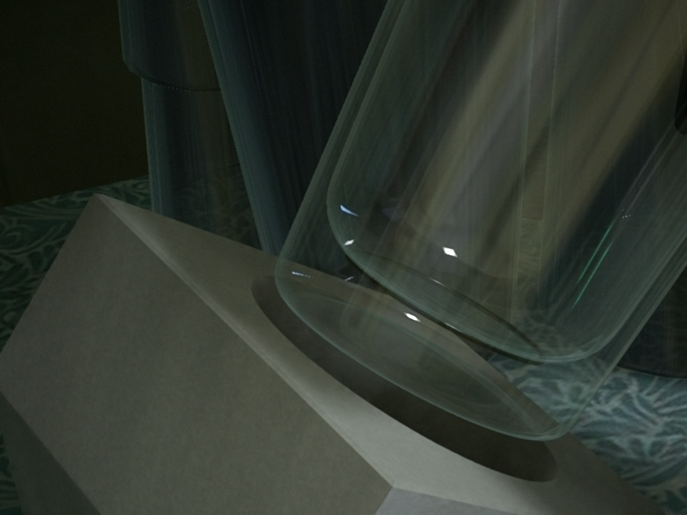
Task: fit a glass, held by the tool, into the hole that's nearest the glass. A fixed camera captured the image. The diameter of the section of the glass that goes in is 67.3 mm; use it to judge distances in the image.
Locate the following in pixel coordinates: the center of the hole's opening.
(405, 374)
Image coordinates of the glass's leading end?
(414, 362)
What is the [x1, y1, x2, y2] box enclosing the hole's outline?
[251, 275, 558, 482]
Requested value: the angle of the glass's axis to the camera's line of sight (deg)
79
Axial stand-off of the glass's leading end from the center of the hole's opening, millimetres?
2.5 mm
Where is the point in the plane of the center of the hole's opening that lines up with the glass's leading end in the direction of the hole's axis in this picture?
(407, 373)
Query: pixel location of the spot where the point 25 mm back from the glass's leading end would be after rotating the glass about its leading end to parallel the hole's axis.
(484, 252)
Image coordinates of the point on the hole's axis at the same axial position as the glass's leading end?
(412, 363)
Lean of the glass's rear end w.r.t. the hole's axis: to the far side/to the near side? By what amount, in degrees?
1° to the far side
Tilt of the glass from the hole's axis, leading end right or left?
right
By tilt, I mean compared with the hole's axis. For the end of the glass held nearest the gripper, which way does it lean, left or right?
left
